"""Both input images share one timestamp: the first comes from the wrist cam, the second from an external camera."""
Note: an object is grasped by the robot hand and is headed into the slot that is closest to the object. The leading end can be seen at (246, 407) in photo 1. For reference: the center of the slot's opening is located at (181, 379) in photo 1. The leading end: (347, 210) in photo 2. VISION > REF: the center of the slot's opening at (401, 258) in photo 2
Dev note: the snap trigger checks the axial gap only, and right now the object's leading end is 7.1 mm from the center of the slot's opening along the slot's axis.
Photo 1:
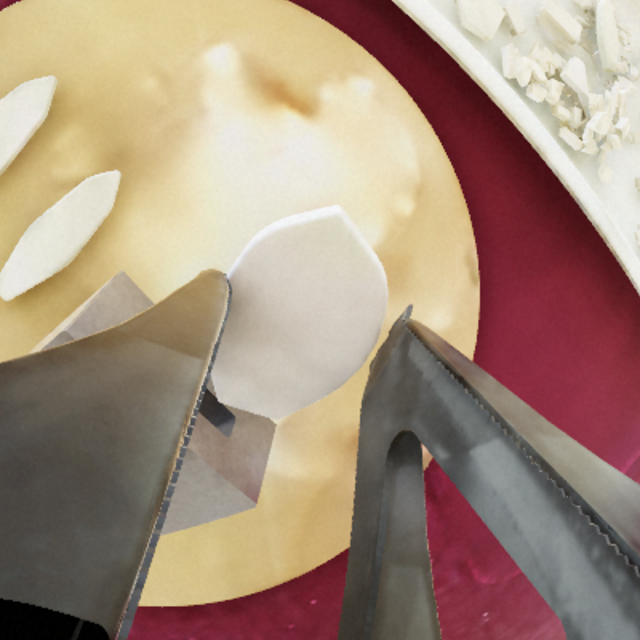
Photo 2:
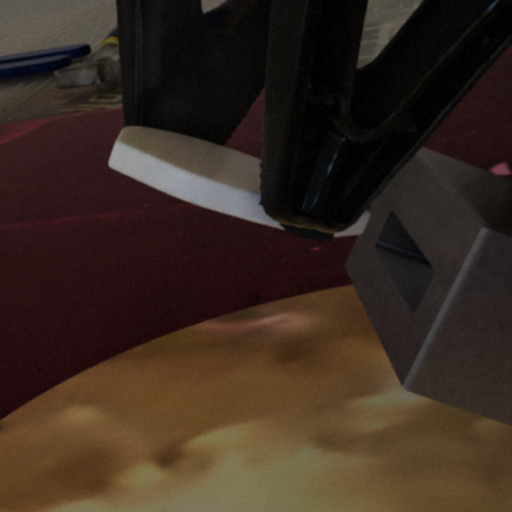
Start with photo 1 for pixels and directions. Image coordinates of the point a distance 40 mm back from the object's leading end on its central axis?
(344, 220)
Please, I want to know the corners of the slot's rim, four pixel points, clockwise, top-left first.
(133, 315), (237, 416), (229, 439), (119, 334)
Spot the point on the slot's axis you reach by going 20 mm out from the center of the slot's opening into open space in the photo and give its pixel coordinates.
(262, 329)
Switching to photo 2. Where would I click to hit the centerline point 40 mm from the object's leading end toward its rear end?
(116, 151)
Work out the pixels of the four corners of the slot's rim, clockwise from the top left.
(391, 208), (435, 271), (413, 316), (373, 247)
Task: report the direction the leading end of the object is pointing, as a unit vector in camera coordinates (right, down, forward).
[0.81, 0.09, 0.58]
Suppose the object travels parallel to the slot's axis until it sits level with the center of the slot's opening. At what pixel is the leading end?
(390, 226)
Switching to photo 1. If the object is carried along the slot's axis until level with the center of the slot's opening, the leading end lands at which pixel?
(219, 421)
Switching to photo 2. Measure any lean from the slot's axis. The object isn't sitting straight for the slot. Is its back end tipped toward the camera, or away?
Toward
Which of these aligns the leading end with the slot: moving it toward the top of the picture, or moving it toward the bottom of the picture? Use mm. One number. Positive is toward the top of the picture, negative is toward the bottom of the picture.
-3.7
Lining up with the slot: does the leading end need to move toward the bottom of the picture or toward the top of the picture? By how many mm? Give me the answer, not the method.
Down, 3.7 mm
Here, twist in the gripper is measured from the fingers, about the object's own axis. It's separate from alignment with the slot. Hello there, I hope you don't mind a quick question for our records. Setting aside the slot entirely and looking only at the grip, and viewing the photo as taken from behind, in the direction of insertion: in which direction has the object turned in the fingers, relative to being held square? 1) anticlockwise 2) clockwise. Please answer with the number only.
2
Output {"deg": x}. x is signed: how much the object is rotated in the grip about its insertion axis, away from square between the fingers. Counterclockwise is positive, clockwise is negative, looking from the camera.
{"deg": -5}
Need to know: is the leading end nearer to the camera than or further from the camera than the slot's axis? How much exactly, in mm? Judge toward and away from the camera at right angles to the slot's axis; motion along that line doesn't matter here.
Further, 10.3 mm
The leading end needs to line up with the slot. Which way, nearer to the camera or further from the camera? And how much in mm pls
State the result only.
Nearer, 10.3 mm
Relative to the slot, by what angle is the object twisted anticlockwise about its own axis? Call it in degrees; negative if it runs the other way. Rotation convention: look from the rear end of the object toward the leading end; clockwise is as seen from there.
+2
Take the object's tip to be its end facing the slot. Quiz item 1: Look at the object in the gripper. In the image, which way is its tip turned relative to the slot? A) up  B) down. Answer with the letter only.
A
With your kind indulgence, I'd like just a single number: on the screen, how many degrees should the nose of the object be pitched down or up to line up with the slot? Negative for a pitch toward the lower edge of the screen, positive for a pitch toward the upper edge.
-4°
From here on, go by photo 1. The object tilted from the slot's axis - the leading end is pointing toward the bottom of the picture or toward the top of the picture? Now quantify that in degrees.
Down, 24°
